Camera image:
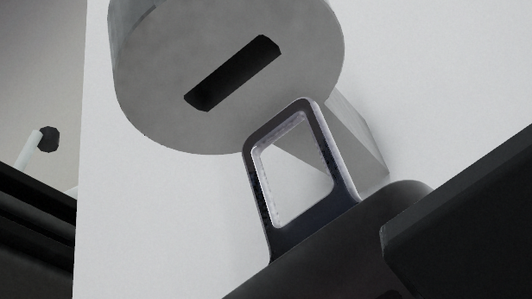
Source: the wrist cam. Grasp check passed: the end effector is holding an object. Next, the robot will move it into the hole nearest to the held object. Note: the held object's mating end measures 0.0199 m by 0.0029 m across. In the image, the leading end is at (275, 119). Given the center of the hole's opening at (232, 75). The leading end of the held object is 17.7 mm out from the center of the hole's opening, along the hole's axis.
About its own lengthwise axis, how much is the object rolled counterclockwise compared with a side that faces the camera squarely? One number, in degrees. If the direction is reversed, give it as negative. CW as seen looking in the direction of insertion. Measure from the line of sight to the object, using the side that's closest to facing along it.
22.8
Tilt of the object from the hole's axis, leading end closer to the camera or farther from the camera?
farther
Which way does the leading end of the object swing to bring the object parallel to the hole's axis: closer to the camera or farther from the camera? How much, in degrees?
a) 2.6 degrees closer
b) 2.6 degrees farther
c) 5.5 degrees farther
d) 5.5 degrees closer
d
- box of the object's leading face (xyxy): [242, 93, 308, 144]
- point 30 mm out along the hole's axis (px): (260, 169)
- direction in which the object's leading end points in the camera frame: [-0.17, -0.61, 0.78]
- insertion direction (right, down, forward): [-0.18, -0.68, 0.71]
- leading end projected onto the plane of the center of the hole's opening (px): (257, 67)
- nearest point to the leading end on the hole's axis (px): (247, 127)
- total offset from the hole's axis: 6.2 mm
